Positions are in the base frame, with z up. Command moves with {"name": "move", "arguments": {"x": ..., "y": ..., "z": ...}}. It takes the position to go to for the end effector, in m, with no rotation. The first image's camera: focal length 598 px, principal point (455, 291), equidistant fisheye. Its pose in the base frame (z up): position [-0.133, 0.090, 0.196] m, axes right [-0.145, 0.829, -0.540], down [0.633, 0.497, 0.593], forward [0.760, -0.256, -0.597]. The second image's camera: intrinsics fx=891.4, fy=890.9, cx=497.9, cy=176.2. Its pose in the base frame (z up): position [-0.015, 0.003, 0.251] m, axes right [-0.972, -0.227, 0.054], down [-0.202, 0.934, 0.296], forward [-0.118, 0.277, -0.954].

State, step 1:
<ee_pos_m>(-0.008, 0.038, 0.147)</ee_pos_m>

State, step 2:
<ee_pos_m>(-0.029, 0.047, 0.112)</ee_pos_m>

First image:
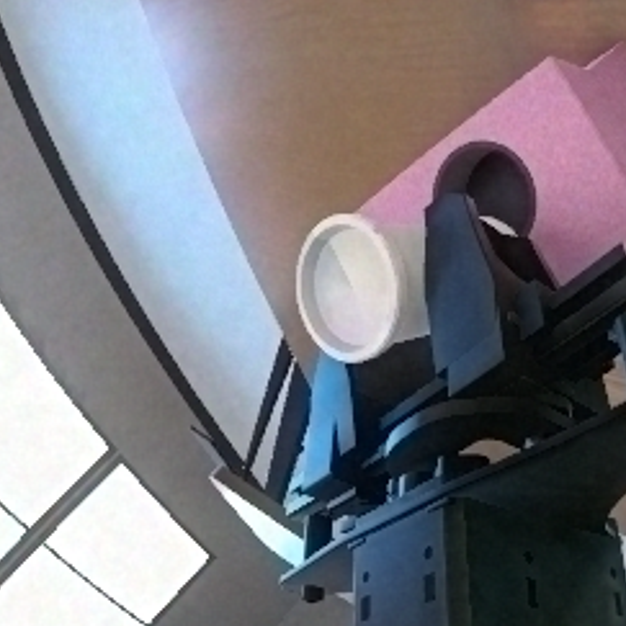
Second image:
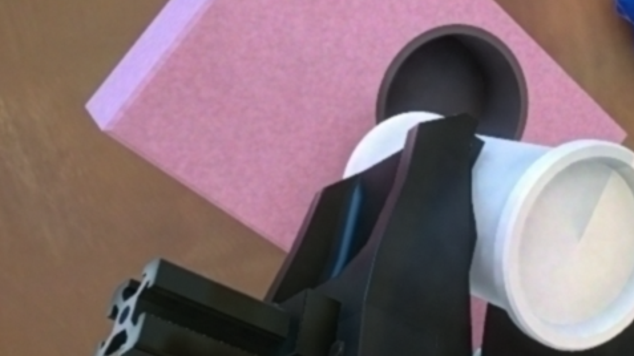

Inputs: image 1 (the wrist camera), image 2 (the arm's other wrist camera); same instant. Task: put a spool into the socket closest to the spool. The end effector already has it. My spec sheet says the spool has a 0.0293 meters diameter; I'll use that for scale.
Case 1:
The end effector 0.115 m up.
{"name": "move", "arguments": {"x": -0.029, "y": 0.047, "z": 0.227}}

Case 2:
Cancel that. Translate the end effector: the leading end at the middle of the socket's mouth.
{"name": "move", "arguments": {"x": -0.034, "y": 0.035, "z": 0.093}}

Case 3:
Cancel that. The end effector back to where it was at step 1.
{"name": "move", "arguments": {"x": -0.008, "y": 0.038, "z": 0.147}}
